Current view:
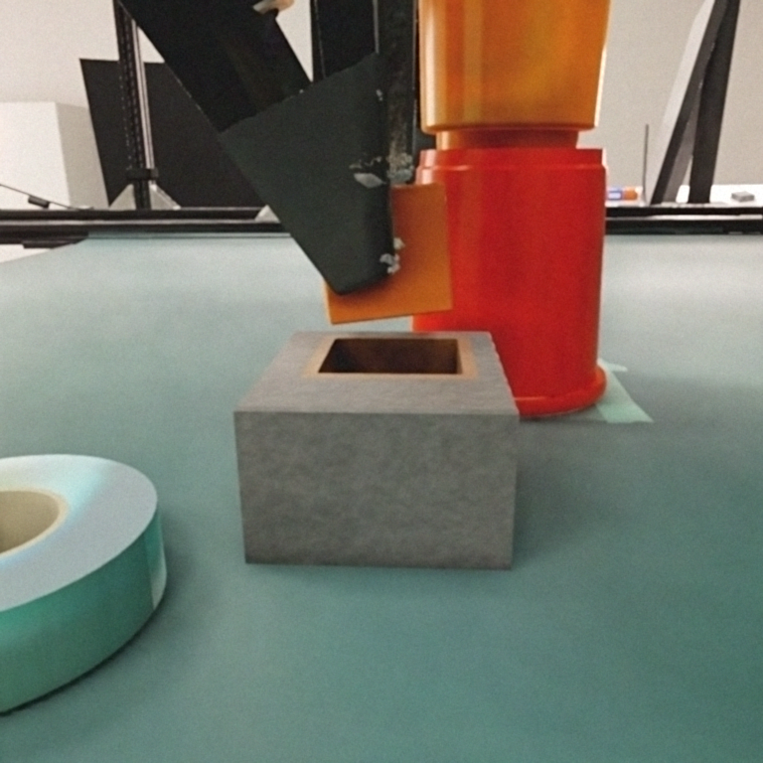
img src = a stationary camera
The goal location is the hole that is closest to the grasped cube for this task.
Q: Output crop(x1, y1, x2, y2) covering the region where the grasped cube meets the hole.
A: crop(220, 170, 540, 490)
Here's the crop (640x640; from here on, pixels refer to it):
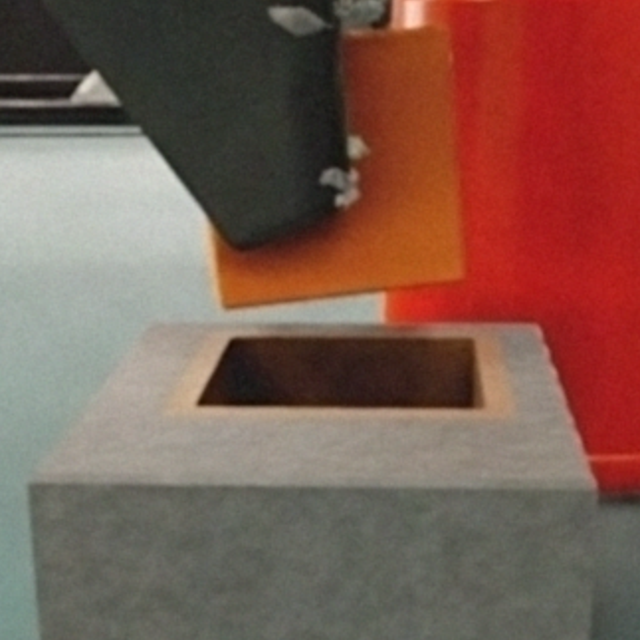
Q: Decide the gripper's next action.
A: Tilt the grasped cube's rear end 4.9° right, pivoting on its bottom. Roll it 10.4° clockwise, as seen from its rear end. Shift the grasped cube 2 mm right and 8 mm to the near side. Then push it straight in.
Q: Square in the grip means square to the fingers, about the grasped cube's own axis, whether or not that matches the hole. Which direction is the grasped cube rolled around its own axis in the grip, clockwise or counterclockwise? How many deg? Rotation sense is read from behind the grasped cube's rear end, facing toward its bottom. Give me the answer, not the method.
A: Counterclockwise, 14.9°
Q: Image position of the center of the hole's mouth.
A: (345, 369)
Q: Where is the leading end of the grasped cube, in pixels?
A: (330, 278)
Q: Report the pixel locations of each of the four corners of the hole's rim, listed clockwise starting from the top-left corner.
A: (230, 336), (474, 337), (487, 409), (192, 407)
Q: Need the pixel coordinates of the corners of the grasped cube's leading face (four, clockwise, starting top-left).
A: (211, 273), (422, 249), (468, 283), (220, 313)
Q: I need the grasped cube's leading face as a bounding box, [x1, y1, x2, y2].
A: [211, 249, 468, 313]
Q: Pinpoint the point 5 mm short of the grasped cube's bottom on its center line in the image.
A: (326, 231)
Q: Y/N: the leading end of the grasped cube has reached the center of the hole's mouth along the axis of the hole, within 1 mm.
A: No
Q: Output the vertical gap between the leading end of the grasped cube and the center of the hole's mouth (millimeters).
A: 8 mm
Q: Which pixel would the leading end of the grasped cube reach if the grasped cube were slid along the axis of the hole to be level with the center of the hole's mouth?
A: (331, 350)
